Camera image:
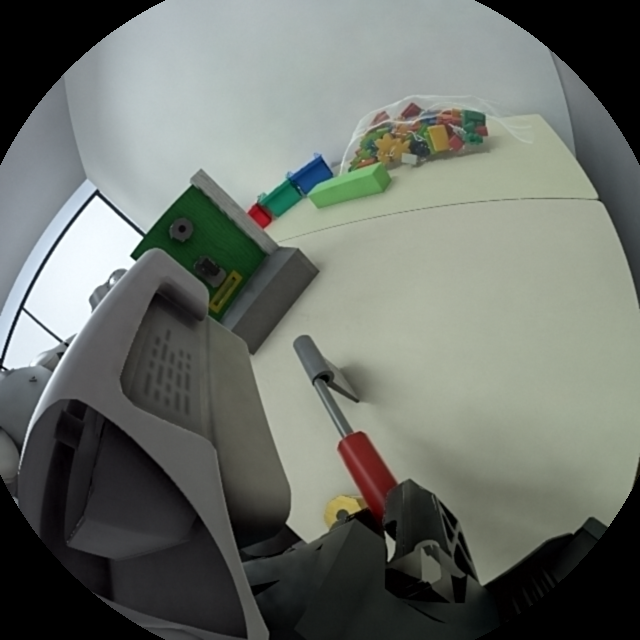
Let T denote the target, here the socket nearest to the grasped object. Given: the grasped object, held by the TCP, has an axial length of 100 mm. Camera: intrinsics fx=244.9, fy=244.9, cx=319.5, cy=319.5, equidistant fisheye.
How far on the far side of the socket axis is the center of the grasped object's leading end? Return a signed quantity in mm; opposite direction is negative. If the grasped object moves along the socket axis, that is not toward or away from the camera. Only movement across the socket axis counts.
-2.5
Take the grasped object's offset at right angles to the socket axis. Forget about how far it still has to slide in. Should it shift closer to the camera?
No
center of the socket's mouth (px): (323, 379)
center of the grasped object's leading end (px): (317, 380)
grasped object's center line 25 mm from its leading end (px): (332, 407)
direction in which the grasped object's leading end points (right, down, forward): [-0.37, -0.48, 0.80]
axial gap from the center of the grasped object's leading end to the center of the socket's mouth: 0.3 mm
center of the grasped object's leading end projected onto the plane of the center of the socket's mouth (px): (317, 380)
